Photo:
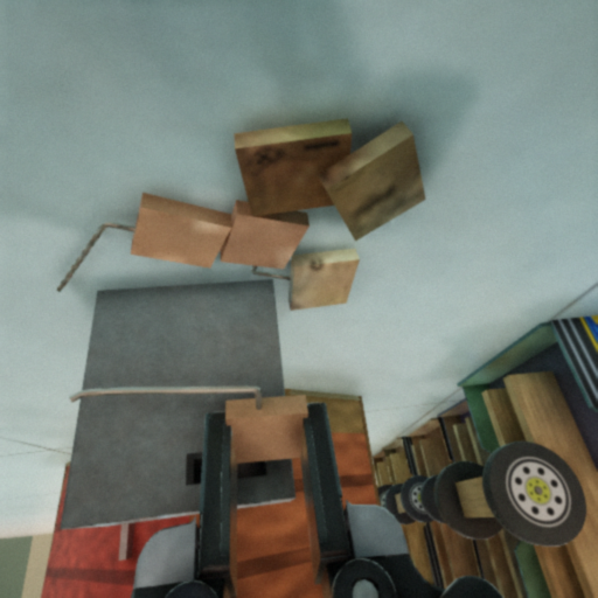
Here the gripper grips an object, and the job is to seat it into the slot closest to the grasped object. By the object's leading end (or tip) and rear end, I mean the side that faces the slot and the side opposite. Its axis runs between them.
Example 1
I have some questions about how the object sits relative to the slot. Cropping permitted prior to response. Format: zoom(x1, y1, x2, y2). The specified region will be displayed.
zoom(130, 308, 420, 598)
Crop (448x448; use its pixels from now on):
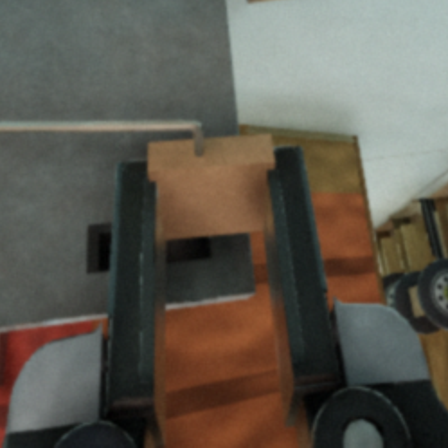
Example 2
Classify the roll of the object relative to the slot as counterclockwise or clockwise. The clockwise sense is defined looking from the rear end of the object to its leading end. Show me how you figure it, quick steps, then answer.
Across its leading end, its midline runs from (159, 226) to (266, 216)
Matched to the slot, that would run from (159, 227) to (266, 215)
So it's rolled about 2° clockwise
=> clockwise
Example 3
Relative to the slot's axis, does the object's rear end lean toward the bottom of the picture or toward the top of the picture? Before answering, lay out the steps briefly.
Leading end at (213, 221)
30 mm back along its center line: (210, 133)
If it were straight, that would be at (213, 193)
The difference has a component of 61.8 px toward the top of the picture
At about 6.51 px/mm, that's 61.8 / 6.51 = 9.5 mm
Its rear end leans asin(9.5 / 30) = 18° that way, so its leading end points toward the bottom of the picture
=> up
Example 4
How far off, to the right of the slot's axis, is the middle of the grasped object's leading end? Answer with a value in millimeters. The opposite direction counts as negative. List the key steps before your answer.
Leading end at (213, 221), slot at (148, 241)
Gap along the axis ≈ 6.5 mm
Pushed straight in, it lands at (213, 226)
Its miss has a component of 63.5 px right
Scale that way ≈ 4.93 px/mm
Offset = 63.5 / 4.93 = 12.9 mm
=> 12.9
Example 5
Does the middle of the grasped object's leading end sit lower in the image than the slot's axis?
no
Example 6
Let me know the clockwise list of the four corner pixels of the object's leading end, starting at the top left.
(159, 212), (264, 203), (268, 230), (159, 240)
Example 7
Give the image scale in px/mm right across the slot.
5.0
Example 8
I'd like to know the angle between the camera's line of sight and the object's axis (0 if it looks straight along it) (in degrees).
26
